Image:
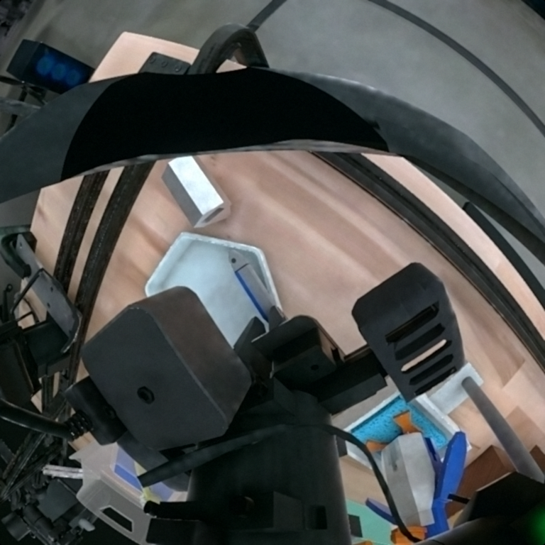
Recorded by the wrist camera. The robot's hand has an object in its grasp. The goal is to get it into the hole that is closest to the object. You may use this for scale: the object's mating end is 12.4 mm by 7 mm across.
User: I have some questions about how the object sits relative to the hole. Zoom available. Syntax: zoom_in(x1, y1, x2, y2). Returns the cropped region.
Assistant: zoom_in(150, 160, 300, 310)
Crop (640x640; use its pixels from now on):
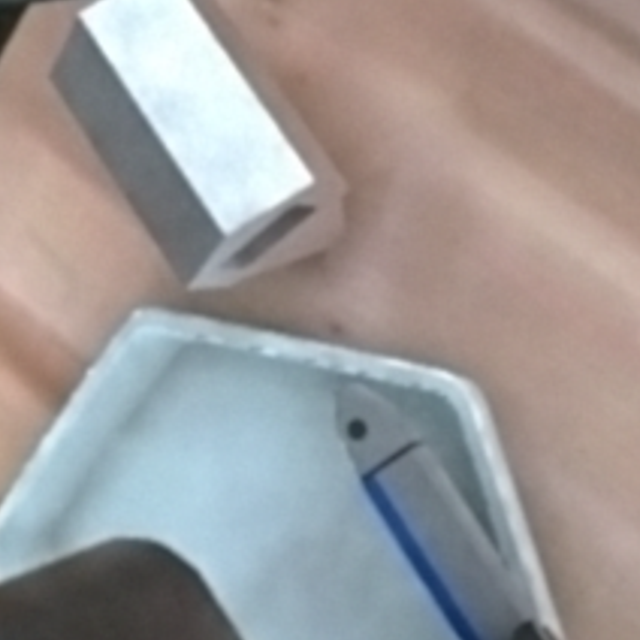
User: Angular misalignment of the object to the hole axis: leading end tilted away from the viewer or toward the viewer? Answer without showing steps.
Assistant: Away
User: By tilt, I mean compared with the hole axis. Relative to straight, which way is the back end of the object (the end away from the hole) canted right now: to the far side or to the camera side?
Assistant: Camera side
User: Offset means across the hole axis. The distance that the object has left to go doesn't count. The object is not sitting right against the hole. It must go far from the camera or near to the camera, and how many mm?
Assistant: Near to the camera, by 4.9 mm.
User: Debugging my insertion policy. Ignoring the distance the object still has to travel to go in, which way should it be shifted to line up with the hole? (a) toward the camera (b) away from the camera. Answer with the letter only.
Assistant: a
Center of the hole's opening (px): x=268, y=237
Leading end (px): x=344, y=386
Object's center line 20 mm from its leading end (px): x=406, y=484
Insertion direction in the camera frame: [-0.57, -0.82, -0.04]
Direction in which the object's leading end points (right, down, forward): [-0.54, -0.84, 0.04]
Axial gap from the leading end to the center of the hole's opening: 28.1 mm
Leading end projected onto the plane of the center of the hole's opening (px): x=254, y=255
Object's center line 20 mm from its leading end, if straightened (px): x=410, y=482
